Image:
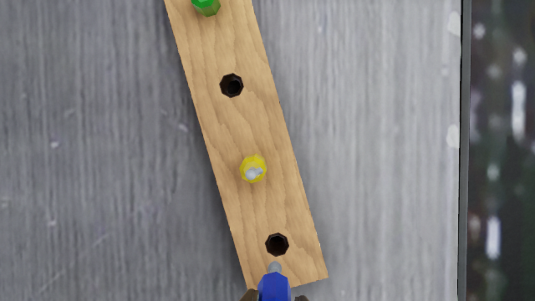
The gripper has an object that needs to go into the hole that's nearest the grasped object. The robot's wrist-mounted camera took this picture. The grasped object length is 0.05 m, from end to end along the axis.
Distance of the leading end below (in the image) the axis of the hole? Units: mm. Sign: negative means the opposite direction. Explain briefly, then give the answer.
Leading end at [275, 262], hole at [277, 244]
Gap along the axis ≈ 33.1 mm
Pushed straight in, it lands at [274, 239]
Its miss has a component of 5.3 px up in the image
Scale that way ≈ 2.54 px/mm
Offset = 5.3 / 2.54 = 2.1 mm
=> -2.1
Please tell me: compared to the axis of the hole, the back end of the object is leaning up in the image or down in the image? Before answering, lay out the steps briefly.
Leading end at [275, 262]
20 mm back along its center line: [274, 291]
If it were straight, that would be at [275, 281]
The difference has a component of 9.7 px down in the image
At about 3.42 px/mm, that's 9.7 / 3.42 = 2.8 mm
Its back end leans asin(2.8 / 20) = 8° that way, so its leading end points up in the image
=> down
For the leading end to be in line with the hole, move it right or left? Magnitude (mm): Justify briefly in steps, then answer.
Leading end at [275, 262], hole at [277, 244]
Gap along the axis ≈ 33.1 mm
Pushed straight in, it lands at [274, 239]
Its miss has a component of 2.1 px left
Scale that way ≈ 2.57 px/mm
Offset = 2.1 / 2.57 = 0.8 mm
=> 0.8 mm right
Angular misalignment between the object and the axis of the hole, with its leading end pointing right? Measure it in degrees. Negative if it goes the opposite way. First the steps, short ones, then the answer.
Leading end at [275, 262]
20 mm back along its center line: [274, 291]
If it were straight, that would be at [275, 281]
The difference has a component of 1.0 px left
At about 3.48 px/mm, that's 1.0 / 3.48 = 0.3 mm
Its back end leans asin(0.3 / 20) = 1° that way, so its leading end points right
=> 1
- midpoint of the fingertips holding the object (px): [273, 288]
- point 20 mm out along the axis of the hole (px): [277, 258]
